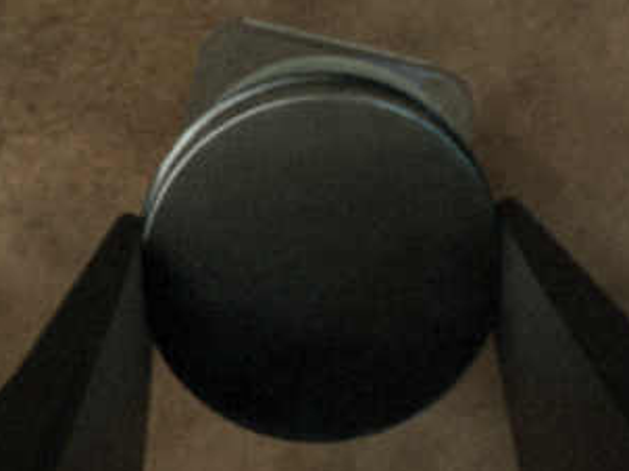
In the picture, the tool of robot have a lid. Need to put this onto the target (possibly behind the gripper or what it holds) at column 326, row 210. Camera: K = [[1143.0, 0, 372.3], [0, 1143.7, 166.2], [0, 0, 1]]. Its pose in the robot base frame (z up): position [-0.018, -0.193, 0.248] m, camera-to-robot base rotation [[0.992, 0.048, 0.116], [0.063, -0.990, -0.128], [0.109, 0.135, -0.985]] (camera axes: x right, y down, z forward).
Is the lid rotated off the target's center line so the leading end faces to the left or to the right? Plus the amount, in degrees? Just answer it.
Right, 1.4°
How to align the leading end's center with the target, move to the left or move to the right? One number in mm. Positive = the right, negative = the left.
1
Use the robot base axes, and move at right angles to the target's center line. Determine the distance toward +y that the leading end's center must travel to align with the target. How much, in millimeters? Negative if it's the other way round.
4
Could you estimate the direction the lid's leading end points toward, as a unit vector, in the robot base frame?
[0.02, 0.08, -1.00]
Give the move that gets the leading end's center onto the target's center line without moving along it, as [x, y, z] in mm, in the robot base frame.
[0.9, 4.0, 0.0]
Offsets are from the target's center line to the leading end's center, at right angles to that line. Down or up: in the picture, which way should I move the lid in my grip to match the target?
up
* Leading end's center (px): [320, 249]
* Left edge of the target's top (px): [169, 213]
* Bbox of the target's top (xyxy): [171, 57, 476, 359]
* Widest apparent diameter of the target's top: 308 px
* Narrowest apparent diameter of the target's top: 299 px
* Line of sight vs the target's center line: 10.7°
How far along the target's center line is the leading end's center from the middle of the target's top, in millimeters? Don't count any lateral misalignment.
Unclear from nearly end-on: probably 0 to 8 mm. A side view would settle it.
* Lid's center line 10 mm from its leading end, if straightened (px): [326, 267]
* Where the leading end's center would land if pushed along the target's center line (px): [317, 241]
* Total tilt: 4.8°
